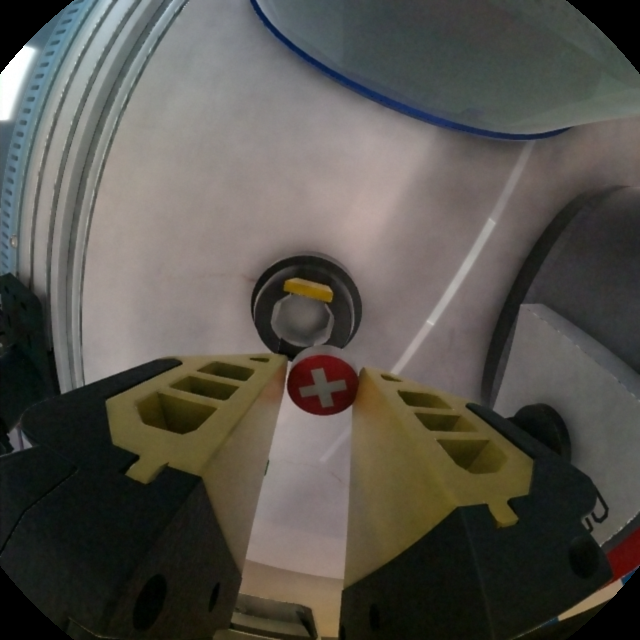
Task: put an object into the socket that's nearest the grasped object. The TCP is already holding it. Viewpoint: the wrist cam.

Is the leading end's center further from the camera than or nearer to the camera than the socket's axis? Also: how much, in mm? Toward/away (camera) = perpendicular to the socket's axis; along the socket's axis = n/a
further, 0.8 mm
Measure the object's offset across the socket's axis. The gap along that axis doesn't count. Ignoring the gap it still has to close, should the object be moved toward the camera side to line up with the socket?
Yes
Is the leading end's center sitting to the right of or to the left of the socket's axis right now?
right
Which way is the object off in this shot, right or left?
It's off to the right.
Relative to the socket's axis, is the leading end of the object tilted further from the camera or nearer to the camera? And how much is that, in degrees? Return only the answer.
further, 3°
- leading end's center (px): (323, 374)
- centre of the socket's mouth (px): (301, 326)
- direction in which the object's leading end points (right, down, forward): [0.05, -0.35, 0.94]
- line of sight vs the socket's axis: 26°
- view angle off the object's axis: 32°
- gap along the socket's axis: 31.0 mm
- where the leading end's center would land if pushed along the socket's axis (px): (327, 332)
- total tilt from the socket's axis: 3°
